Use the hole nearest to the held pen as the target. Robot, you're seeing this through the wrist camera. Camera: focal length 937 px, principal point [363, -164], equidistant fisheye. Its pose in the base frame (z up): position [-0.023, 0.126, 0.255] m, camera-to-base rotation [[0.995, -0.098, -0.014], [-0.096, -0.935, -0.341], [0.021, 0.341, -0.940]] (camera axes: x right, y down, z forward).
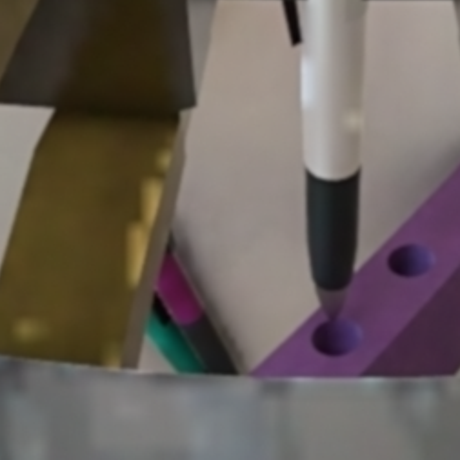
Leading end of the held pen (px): [332, 318]
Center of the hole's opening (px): [336, 337]
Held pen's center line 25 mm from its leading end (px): [332, 254]
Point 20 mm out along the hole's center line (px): [325, 281]
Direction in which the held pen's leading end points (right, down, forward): [-0.03, 0.89, 0.45]
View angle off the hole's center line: 40 degrees
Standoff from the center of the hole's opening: 7.0 mm
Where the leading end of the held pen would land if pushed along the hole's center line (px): [335, 337]

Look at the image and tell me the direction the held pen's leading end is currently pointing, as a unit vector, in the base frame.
[-0.12, -0.99, -0.12]

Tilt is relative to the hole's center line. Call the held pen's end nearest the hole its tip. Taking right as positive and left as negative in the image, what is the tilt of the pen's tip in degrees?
-6°

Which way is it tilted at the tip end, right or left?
left

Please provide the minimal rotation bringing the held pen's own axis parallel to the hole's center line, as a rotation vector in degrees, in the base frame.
[-7, 0, 7]

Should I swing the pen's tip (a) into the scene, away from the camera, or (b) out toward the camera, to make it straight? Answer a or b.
b

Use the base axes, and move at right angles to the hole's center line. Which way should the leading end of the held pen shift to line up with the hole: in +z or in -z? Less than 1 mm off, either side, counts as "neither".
neither
